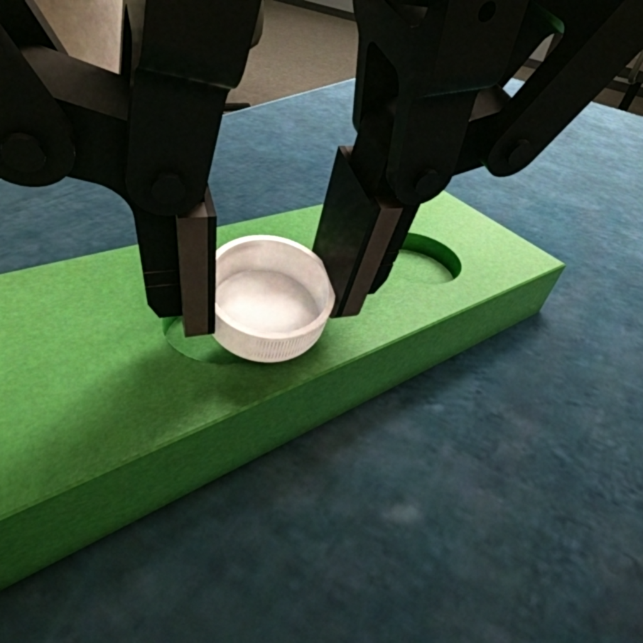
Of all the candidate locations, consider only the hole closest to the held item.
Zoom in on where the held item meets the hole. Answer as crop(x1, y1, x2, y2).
crop(90, 160, 440, 510)
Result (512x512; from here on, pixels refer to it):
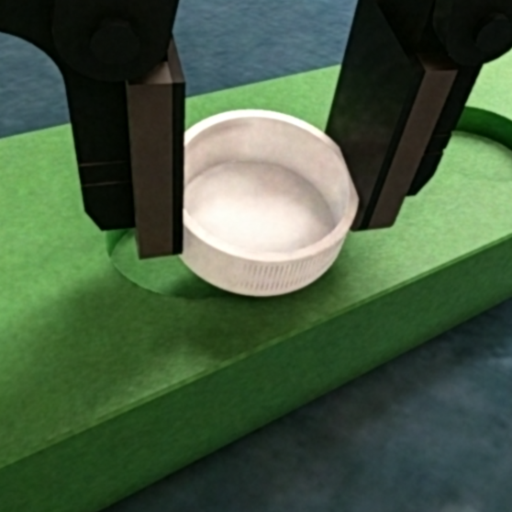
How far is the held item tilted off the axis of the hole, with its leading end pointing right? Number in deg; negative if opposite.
-3
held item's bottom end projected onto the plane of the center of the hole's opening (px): (253, 251)
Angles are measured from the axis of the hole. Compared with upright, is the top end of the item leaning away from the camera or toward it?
toward
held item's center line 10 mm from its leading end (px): (262, 191)
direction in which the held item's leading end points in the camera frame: [-0.21, 0.57, 0.79]
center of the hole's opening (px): (197, 233)
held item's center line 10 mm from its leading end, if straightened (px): (258, 181)
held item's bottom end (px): (255, 225)
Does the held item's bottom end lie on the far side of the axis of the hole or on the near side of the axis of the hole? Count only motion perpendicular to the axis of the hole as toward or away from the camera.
near side
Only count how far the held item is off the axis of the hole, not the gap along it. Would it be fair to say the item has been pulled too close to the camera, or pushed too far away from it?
pulled
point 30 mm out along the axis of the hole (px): (197, 93)
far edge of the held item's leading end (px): (257, 161)
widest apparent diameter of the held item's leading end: 171 px
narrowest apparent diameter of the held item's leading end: 137 px
